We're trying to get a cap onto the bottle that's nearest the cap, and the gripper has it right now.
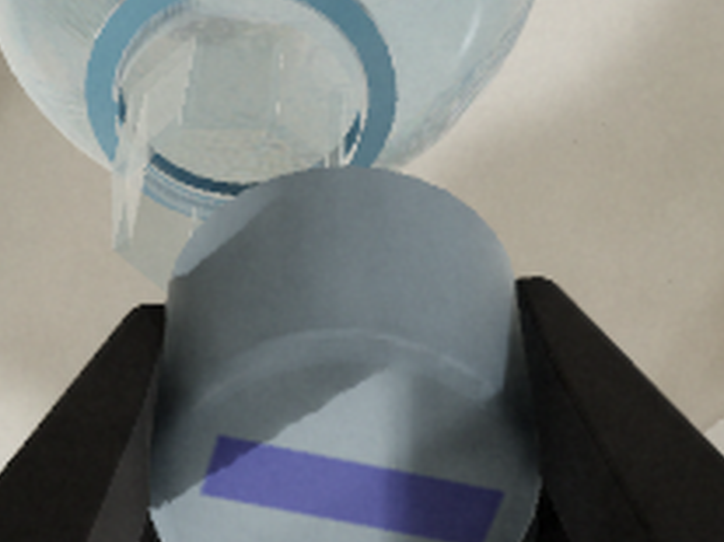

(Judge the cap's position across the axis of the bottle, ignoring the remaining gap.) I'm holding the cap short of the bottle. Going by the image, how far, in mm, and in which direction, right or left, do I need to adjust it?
10 mm, left

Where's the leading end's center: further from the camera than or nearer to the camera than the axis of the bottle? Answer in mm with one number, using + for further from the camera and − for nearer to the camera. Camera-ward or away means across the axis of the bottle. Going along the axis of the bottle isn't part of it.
-3

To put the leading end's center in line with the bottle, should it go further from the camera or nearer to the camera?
Further

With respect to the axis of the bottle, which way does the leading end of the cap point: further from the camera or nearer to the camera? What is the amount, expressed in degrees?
Nearer, 1°
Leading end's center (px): (342, 311)
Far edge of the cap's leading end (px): (331, 444)
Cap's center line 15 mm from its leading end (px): (344, 468)
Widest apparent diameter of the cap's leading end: 352 px
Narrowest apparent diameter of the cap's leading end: 277 px
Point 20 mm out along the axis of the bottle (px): (206, 382)
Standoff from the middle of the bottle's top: 15 mm
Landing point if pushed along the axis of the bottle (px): (342, 191)
